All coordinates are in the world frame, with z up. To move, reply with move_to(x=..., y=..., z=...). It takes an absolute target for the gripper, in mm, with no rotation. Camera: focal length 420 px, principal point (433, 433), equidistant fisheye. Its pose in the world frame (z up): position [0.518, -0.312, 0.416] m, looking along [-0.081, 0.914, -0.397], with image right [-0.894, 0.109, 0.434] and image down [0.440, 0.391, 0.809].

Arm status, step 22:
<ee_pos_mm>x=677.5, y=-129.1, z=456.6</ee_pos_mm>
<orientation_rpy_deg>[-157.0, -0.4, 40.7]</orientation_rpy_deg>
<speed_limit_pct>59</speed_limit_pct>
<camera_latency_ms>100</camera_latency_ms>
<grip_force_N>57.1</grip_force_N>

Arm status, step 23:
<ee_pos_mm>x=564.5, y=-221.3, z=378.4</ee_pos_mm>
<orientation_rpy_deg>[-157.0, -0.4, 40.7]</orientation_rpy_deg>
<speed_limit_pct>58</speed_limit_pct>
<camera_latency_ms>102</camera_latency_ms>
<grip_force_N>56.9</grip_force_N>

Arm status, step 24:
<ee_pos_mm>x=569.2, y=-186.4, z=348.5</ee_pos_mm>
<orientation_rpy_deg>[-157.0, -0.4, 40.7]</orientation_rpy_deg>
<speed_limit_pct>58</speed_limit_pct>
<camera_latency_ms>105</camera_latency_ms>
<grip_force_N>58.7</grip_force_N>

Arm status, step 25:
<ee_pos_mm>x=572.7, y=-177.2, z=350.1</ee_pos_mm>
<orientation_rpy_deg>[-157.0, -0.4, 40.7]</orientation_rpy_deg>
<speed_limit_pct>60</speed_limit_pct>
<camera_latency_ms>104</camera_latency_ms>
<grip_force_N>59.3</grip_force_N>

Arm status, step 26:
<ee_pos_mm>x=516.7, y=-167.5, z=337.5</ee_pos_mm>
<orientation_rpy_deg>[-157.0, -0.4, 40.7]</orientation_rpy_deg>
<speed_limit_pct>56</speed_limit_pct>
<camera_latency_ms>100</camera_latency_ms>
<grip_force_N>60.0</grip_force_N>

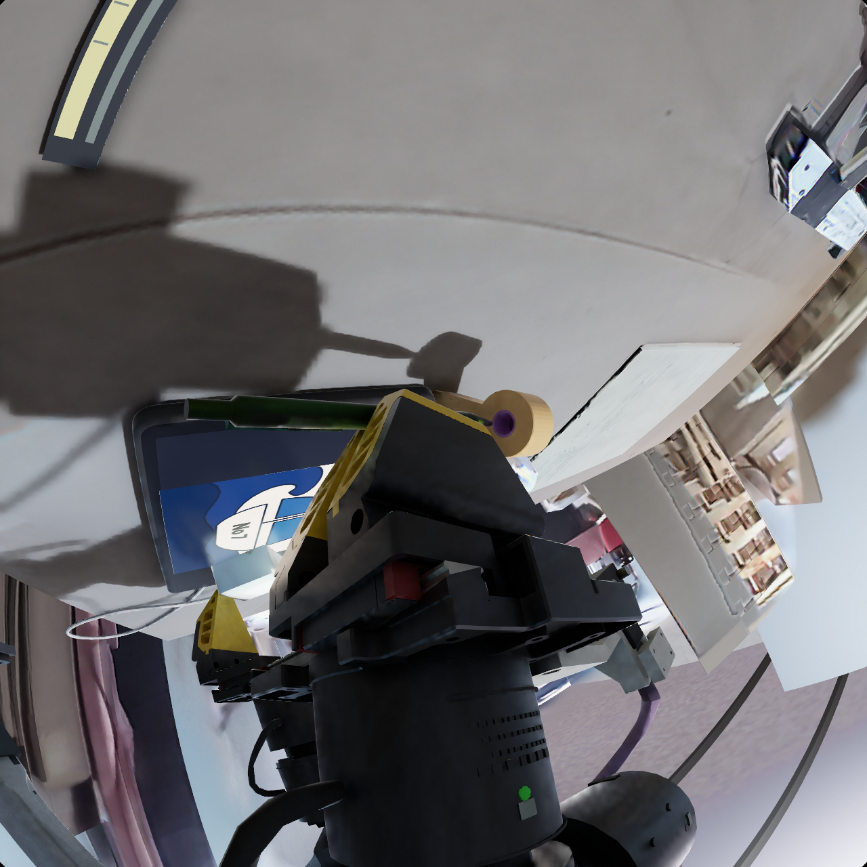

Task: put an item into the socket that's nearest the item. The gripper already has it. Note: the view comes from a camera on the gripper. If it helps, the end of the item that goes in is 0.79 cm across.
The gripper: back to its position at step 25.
move_to(x=572.7, y=-177.2, z=350.1)
